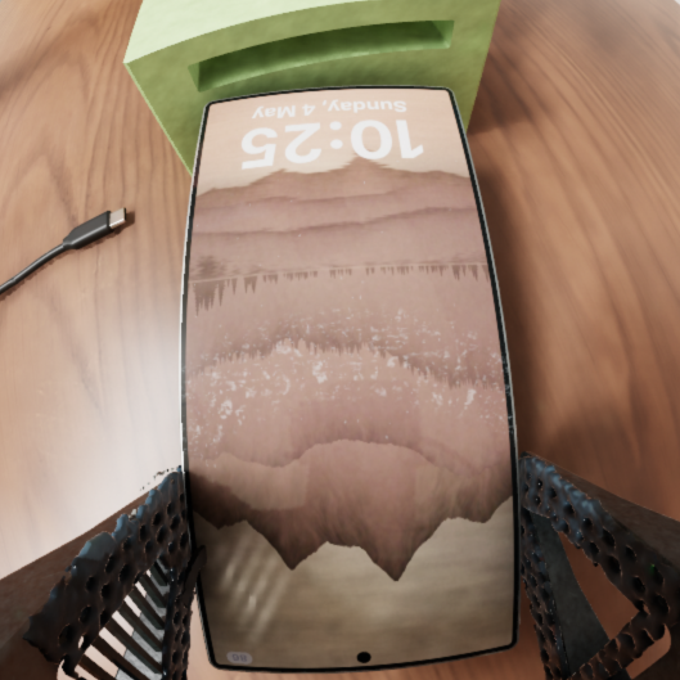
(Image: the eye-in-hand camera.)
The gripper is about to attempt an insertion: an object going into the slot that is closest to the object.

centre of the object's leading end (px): (330, 93)
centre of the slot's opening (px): (324, 46)
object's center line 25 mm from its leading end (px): (332, 151)
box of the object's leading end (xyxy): [210, 86, 451, 114]
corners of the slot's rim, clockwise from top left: (186, 66), (454, 20), (450, 48), (198, 93)
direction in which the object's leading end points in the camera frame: [-0.05, -0.99, 0.15]
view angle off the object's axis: 42.7°
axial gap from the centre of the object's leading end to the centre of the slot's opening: 8 mm
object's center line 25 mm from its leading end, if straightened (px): (347, 146)
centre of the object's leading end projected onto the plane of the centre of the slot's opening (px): (326, 80)
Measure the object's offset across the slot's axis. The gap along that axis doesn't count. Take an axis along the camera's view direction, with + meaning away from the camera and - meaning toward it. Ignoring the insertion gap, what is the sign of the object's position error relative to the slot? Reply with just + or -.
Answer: +
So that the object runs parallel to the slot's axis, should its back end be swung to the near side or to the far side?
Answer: near side
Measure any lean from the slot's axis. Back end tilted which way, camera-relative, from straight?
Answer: Away from the camera.
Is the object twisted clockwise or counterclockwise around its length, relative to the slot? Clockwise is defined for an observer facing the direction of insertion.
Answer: clockwise
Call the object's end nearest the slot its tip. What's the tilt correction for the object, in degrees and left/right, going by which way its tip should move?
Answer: 10.4° left
